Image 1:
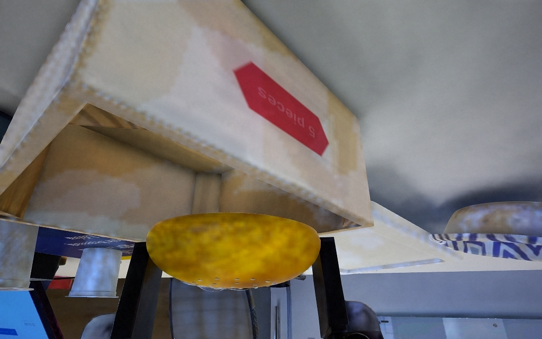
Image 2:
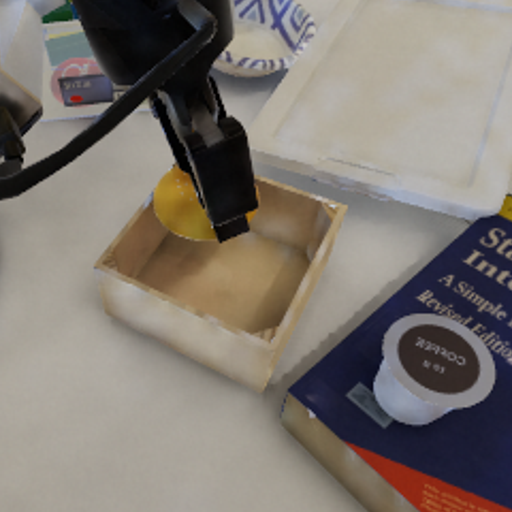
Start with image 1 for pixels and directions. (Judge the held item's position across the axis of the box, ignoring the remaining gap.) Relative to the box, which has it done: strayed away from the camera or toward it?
toward
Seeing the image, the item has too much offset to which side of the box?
The right
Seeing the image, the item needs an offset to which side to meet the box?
The left
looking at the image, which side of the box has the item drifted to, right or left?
right
